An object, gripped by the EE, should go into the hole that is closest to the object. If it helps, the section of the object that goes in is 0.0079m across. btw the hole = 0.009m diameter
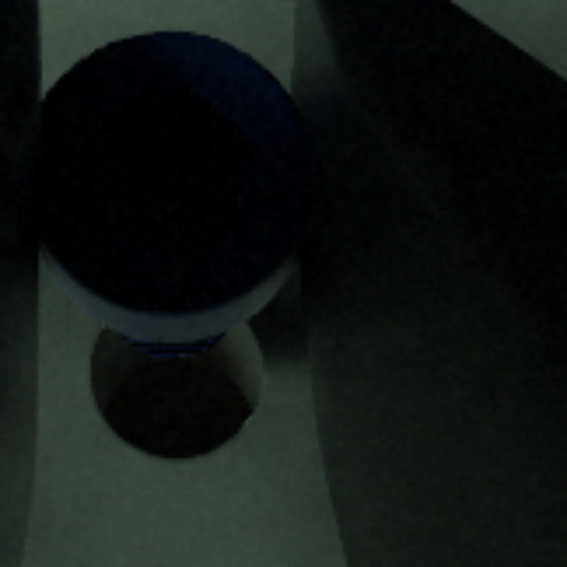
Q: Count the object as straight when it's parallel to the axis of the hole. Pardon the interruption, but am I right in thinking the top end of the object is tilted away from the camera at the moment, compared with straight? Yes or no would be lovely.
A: No

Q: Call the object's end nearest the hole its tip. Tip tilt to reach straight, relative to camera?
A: 7° toward the camera.

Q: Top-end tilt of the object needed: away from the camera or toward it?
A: The top end needs tilting 7° away from the camera.

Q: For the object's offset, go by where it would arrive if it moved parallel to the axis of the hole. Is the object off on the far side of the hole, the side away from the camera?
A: Yes

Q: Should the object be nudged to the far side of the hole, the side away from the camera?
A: No
